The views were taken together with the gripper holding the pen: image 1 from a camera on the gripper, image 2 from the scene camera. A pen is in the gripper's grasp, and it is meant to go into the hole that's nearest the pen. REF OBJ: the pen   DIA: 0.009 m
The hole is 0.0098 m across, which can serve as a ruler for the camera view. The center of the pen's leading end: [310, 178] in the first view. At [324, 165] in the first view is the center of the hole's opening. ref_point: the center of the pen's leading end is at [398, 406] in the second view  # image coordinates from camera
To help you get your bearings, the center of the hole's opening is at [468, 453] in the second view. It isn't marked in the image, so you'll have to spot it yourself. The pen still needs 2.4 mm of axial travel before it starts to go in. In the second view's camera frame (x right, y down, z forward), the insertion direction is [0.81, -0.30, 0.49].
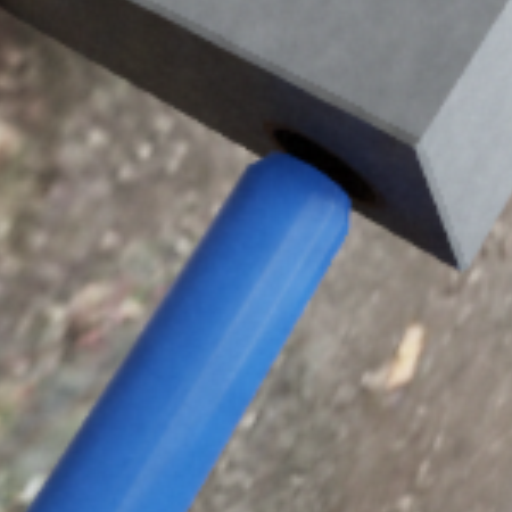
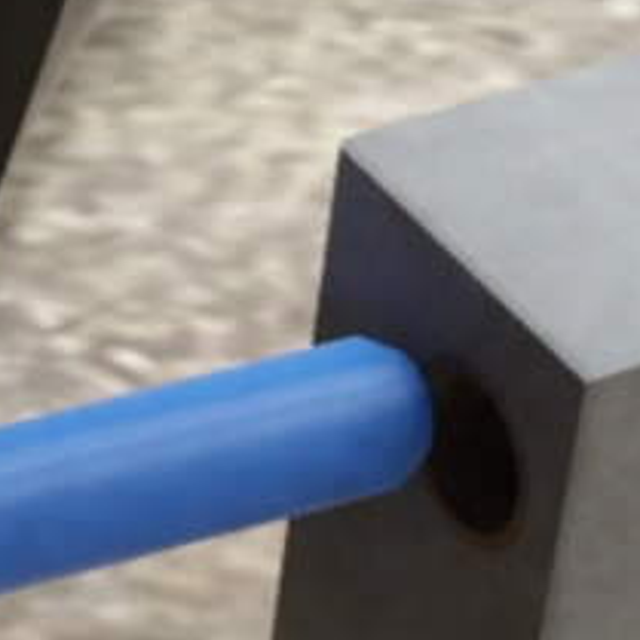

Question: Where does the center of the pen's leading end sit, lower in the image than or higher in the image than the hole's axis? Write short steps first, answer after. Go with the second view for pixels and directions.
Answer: Leading end at [398, 406], hole at [468, 453]
Gap along the axis ≈ 2.4 mm
Pushed straight in, it lands at [432, 395]
Its miss has a component of 66.2 px up in the image
Scale that way ≈ 17.33 px/mm
Offset = 66.2 / 17.33 = 3.8 mm
So: Higher

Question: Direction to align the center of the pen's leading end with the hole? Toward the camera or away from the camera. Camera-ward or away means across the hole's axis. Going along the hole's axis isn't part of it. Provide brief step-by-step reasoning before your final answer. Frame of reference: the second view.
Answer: The second view: leading end at [398, 406], hole at [468, 453]
The first view: leading end at [310, 178], hole at [324, 165]
Let g be the gap along the axis, d the offset away from the second view's camera, and s the offset downward in the second view
s ≈ -3.8 mm
In the second view it looks 3.0 mm out along the axis: 0.86 g + 0.52 d = 3.0
In the first view it looks -0.3 mm across the axis (right is positive): -0.93 d - 0.36 s = -0.3
Solving: g = 2.4 mm, d = 1.8 mm
So: Toward

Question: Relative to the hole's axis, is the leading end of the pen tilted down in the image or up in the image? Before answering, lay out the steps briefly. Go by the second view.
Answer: Leading end at [398, 406]
20 mm back along its center line: [104, 483]
If it were straight, that would be at [105, 500]
The difference has a component of 16.7 px up in the image
At about 17.94 px/mm, that's 16.7 / 17.94 = 0.9 mm
Its tail end leans asin(0.9 / 20) = 3° that way, so its leading end points down in the image
So: Down

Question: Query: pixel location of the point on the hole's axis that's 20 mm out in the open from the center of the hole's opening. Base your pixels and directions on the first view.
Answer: [177, 387]

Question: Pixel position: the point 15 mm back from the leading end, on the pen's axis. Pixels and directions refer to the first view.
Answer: [201, 356]

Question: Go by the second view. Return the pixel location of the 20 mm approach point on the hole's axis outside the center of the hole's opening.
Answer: [177, 549]

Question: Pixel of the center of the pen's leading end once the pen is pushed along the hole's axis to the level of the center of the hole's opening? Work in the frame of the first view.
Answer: [327, 152]
